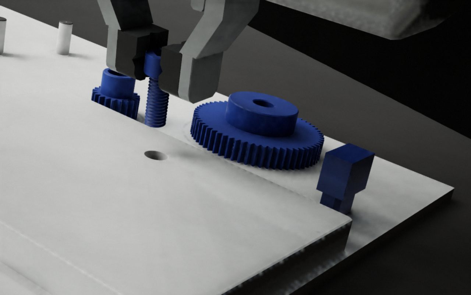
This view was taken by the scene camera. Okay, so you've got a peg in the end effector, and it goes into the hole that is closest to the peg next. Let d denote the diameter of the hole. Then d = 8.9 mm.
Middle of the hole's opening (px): (156, 155)
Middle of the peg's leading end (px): (154, 123)
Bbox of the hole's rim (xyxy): [144, 150, 168, 159]
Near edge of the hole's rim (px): (155, 159)
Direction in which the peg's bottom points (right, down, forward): [-0.15, 0.89, 0.43]
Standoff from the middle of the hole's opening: 11.0 mm
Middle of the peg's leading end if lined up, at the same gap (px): (161, 128)
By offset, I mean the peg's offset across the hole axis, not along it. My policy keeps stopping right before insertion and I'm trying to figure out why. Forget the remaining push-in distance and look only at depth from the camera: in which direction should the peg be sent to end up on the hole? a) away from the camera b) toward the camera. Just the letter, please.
b
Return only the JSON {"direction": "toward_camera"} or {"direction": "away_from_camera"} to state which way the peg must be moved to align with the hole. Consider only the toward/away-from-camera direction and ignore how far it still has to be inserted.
{"direction": "toward_camera"}
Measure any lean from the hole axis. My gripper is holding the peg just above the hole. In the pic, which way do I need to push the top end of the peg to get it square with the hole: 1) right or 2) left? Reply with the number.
1
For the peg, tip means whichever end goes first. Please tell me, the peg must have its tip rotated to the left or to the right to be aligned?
To the left.
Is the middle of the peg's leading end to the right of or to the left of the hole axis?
Left
